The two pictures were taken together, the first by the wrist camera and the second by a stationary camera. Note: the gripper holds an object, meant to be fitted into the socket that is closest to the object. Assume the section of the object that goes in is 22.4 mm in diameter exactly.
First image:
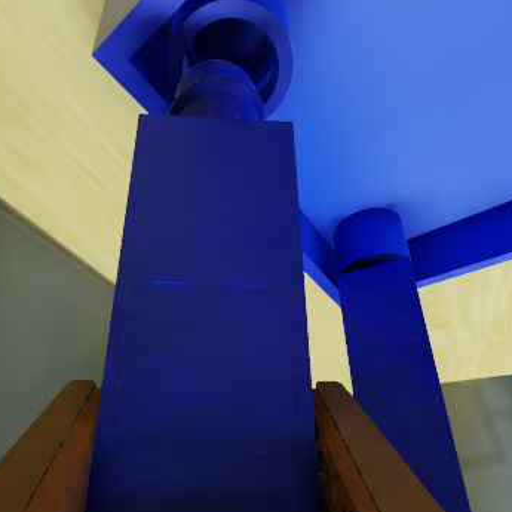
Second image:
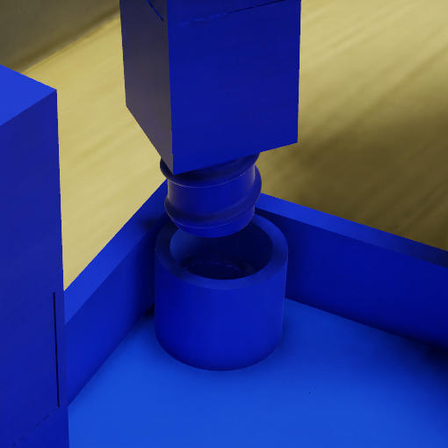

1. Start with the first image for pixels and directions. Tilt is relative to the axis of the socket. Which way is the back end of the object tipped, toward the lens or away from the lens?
Away from the lens

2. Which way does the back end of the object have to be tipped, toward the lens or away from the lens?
Toward the lens

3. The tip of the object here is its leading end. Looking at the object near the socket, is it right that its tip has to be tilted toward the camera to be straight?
No

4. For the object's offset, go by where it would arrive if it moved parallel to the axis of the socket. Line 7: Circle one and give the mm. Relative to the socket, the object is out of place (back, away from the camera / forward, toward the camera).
Back, away from the camera, 1.4 mm

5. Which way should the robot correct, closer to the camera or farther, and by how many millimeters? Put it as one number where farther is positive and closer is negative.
-1.4 mm

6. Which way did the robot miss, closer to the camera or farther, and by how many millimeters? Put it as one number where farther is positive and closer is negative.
+1.4 mm

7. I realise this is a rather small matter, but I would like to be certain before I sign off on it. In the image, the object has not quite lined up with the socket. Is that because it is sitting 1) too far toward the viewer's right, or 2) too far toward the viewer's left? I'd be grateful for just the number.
2

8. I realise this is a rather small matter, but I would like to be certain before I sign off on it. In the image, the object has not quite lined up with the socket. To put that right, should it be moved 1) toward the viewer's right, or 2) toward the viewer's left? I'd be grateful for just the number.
1
